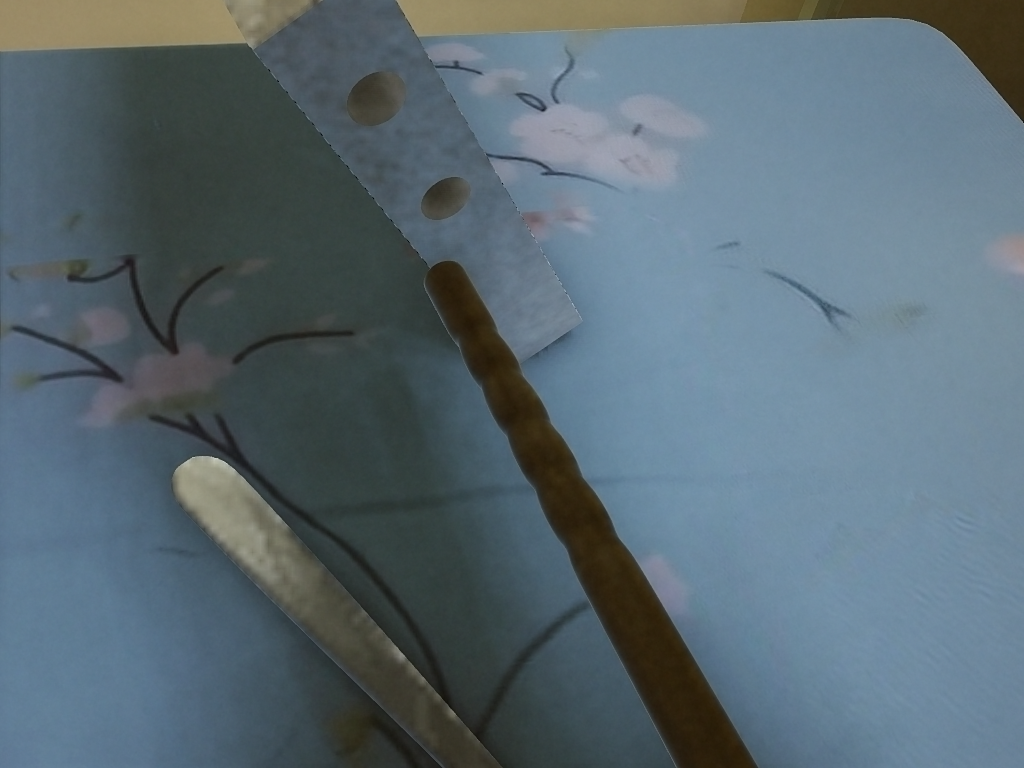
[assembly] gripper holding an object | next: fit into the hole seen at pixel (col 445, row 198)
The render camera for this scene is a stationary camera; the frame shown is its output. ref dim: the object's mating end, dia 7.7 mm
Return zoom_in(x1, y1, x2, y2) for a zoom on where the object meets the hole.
zoom_in(290, 150, 600, 460)
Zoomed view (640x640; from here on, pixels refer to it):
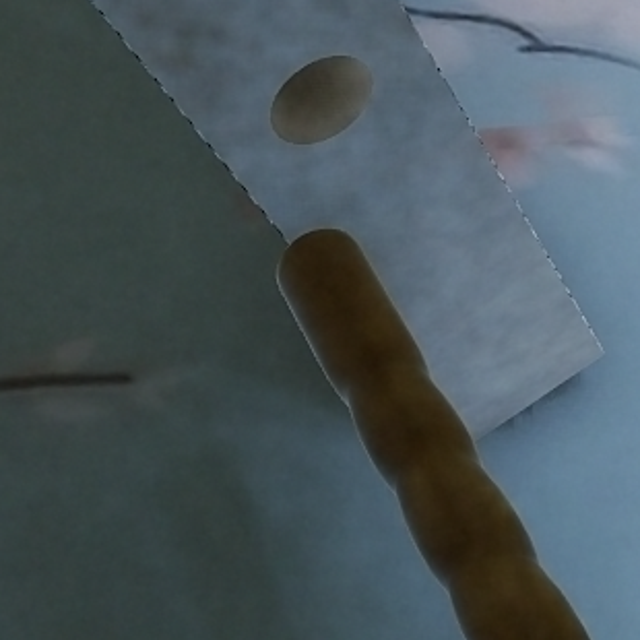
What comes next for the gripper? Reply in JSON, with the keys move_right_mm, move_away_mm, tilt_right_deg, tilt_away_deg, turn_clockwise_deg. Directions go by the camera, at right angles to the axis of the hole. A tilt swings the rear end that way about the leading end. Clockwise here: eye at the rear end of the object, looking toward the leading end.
{"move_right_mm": 7.8, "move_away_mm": -6.6, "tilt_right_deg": 2, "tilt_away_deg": 13, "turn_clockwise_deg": 0}
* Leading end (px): (316, 260)
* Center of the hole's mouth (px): (321, 100)
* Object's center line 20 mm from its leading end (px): (395, 404)
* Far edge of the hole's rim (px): (340, 132)
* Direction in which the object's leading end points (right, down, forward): [-0.36, -0.64, 0.68]
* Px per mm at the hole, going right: 11.8
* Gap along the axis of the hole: 8.9 mm
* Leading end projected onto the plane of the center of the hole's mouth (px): (272, 191)
